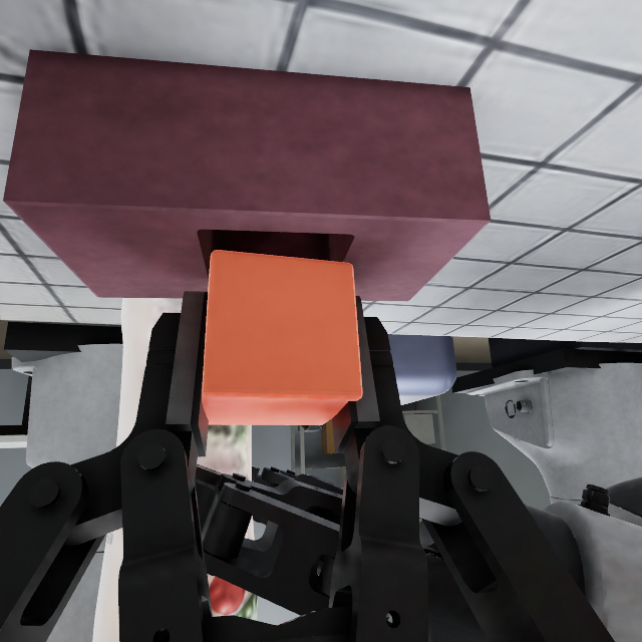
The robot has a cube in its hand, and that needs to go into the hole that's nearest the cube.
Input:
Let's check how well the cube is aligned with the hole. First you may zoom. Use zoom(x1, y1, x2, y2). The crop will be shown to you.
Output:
zoom(110, 110, 470, 470)
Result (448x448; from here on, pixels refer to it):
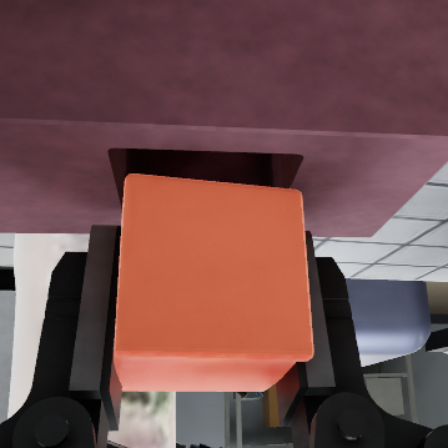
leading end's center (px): [203, 219]
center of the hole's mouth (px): [204, 190]
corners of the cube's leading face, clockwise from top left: [125, 169], [303, 187], [259, 256], [119, 246]
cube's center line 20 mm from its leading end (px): [203, 305]
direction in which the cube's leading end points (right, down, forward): [-0.04, -0.92, 0.38]
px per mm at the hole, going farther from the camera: 1.7
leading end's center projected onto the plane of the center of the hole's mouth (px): [203, 187]
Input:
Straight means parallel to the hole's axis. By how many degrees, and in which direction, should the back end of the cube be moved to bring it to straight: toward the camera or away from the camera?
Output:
6.3°, away from the camera
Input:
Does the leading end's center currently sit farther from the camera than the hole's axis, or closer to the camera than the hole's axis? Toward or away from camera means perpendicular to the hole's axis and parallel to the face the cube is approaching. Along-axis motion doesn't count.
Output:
closer
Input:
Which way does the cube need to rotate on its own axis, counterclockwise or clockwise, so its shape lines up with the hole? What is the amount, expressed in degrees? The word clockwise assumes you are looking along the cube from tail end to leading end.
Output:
6.8 degrees counterclockwise
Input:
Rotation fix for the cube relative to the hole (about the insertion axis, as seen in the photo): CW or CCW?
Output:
CCW
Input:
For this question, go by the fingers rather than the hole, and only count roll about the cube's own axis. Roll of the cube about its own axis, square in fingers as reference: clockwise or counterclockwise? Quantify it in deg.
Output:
6.3 degrees clockwise
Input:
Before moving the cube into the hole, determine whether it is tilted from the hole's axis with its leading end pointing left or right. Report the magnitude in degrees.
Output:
0.4 degrees right
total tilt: 6.4 degrees
